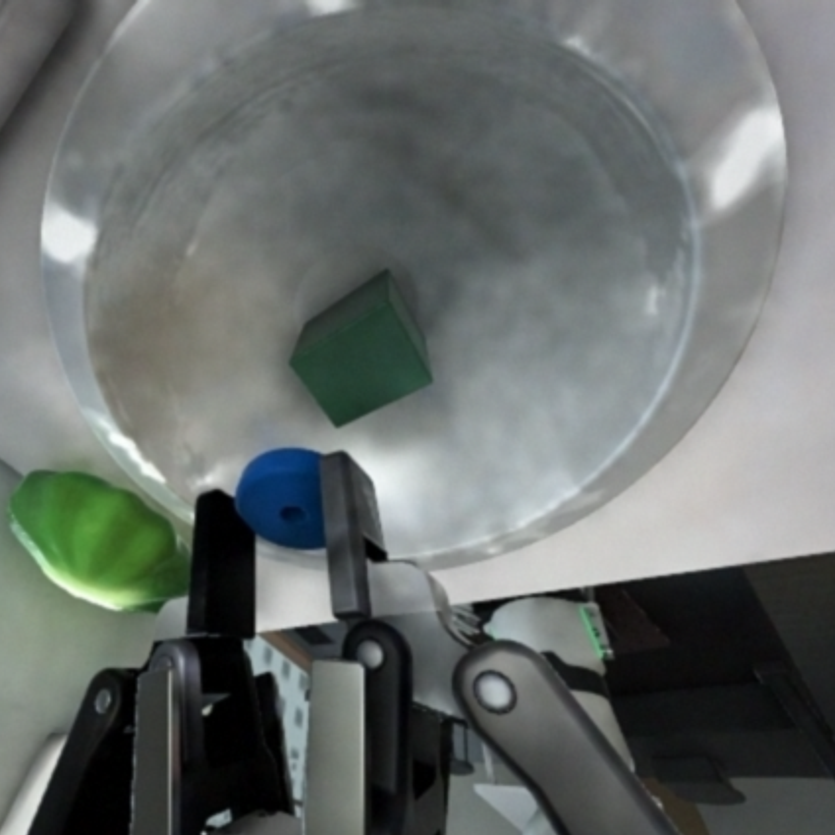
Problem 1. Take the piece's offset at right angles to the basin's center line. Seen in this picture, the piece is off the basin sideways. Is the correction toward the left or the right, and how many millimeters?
Toward the right, 11 mm
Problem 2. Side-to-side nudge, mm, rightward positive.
11 mm
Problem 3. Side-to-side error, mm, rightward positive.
-11 mm
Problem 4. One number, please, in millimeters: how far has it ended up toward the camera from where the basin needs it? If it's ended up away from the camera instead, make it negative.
-24 mm
